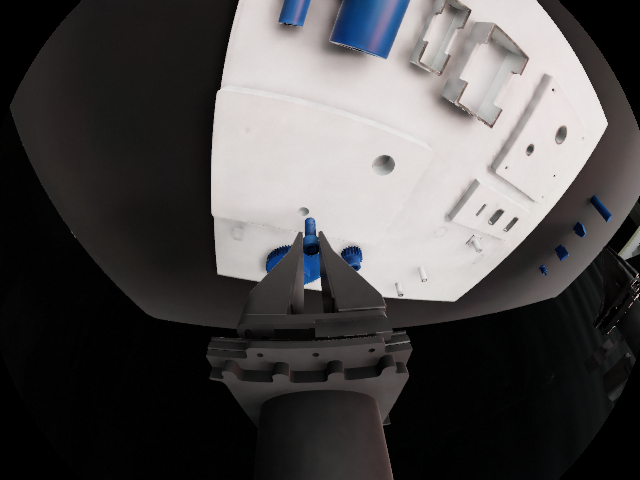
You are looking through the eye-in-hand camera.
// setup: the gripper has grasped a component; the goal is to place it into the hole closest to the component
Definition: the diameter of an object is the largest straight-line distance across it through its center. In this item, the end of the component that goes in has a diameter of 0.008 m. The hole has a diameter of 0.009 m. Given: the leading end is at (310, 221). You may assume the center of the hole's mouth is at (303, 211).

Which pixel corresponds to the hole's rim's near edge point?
(303, 207)
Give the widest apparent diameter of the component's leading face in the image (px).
11
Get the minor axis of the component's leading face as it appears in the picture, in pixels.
8
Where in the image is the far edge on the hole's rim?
(303, 216)
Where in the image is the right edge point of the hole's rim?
(308, 211)
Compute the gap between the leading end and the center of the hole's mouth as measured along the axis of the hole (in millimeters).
13.3
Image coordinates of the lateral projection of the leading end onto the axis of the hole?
(302, 223)
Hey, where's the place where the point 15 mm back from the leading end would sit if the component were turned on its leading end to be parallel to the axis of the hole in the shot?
(309, 235)
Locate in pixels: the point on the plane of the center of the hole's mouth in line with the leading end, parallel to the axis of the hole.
(310, 210)
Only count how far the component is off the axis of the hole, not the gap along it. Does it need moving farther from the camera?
Yes.
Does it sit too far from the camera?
No.
